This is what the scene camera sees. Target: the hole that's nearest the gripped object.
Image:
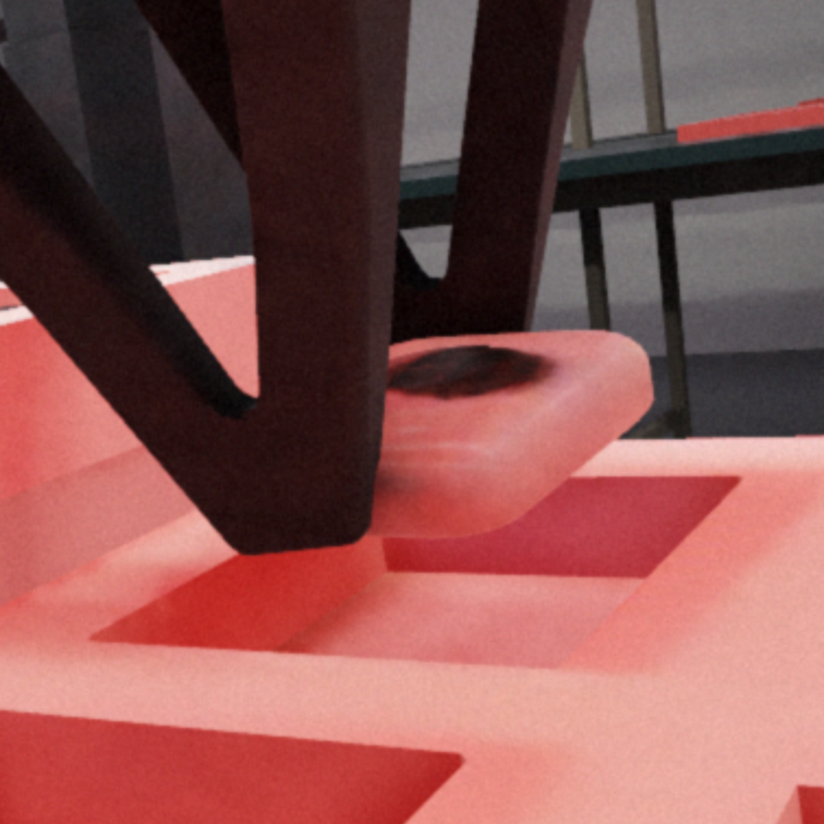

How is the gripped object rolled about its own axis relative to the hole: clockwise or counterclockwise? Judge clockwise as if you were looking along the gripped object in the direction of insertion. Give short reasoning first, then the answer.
Across its bottom, its midline runs from (309, 463) to (594, 465)
Matched to the hole, that would run from (301, 469) to (601, 459)
So it's rolled about 6° clockwise
Final answer: Clockwise
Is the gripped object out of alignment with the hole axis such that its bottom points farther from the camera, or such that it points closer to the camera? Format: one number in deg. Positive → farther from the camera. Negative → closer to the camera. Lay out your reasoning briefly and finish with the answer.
If it were straight, the gripped object would be seen about 78° from end-on
It's seen about 73° from end-on
Its top leans 78 - 73 = 5° closer to the camera, so its bottom points farther from the camera
Final answer: 5
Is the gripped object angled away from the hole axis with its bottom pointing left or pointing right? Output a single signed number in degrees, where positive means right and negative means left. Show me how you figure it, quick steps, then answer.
Bottom at (442, 464)
10 mm back along its center line: (425, 372)
If it were straight, that would be at (431, 370)
The difference has a component of 5.8 px left
At about 9.79 px/mm, that's 5.8 / 9.79 = 0.6 mm
Its top leans asin(0.6 / 10) = 3° that way, so its bottom points right
Final answer: 3
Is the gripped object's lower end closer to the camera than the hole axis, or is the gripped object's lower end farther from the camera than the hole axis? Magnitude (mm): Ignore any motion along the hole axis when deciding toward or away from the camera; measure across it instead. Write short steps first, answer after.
Bottom at (442, 464), hole at (441, 552)
Gap along the axis ≈ 8.7 mm
Pushed straight in, it lands at (452, 543)
Its miss has a component of 7.2 px farther from the camera
Scale that way ≈ 2.54 px/mm
Offset = 7.2 / 2.54 = 2.8 mm
Final answer: 2.8 mm farther
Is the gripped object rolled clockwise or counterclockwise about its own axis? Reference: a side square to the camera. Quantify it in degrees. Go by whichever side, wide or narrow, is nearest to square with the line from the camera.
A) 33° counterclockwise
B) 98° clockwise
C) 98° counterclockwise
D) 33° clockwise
D
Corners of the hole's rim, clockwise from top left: (79, 642), (369, 480), (748, 475), (558, 670)
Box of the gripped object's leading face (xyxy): [196, 399, 675, 547]
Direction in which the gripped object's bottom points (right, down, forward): [0.21, 0.94, 0.29]
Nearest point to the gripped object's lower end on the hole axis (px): (431, 471)
